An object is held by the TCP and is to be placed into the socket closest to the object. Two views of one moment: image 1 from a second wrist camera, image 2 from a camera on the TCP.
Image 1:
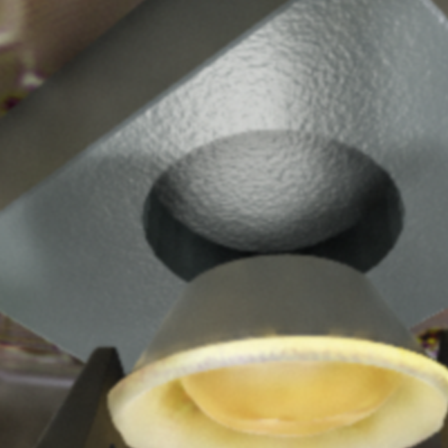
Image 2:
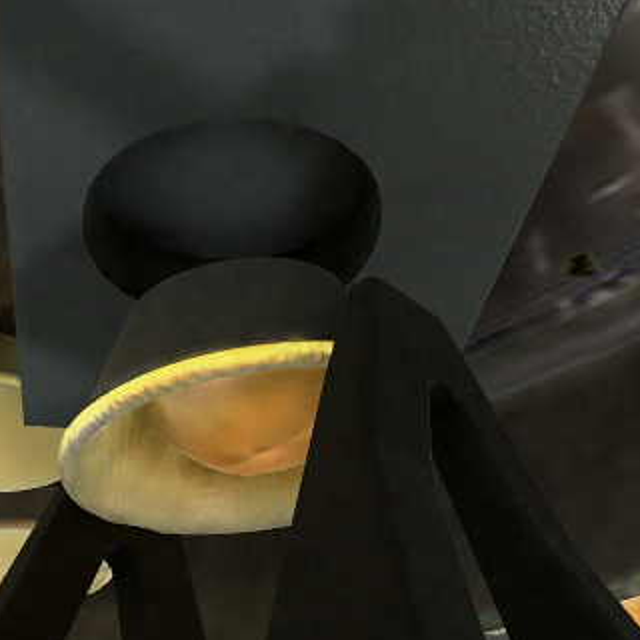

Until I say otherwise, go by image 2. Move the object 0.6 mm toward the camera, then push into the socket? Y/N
No. That move goes the wrong way. Tilt the object's rear end 7 degrees left and 6 degrees toward the camera, pivoting on its leading end. Move the object 0.6 mm away from the camera. Then push it straight in.
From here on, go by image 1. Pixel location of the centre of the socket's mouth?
(273, 226)
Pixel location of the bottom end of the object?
(278, 300)
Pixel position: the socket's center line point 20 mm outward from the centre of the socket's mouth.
(275, 316)
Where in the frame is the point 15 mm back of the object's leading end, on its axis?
(281, 383)
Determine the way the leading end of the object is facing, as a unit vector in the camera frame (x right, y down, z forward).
[-0.03, -0.69, 0.72]
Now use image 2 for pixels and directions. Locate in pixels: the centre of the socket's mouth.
(234, 230)
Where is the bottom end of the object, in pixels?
(237, 317)
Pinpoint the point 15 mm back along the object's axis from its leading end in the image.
(252, 410)
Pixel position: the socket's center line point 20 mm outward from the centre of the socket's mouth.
(236, 336)
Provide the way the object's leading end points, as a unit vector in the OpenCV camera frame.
[-0.12, -0.86, 0.50]
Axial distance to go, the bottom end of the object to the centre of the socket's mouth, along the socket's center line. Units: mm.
17.0 mm
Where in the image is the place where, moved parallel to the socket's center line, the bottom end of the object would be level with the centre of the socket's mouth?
(235, 227)
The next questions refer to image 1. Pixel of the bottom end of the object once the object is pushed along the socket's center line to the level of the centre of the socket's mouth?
(276, 225)
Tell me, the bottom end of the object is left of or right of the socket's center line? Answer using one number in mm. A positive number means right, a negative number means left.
0.6
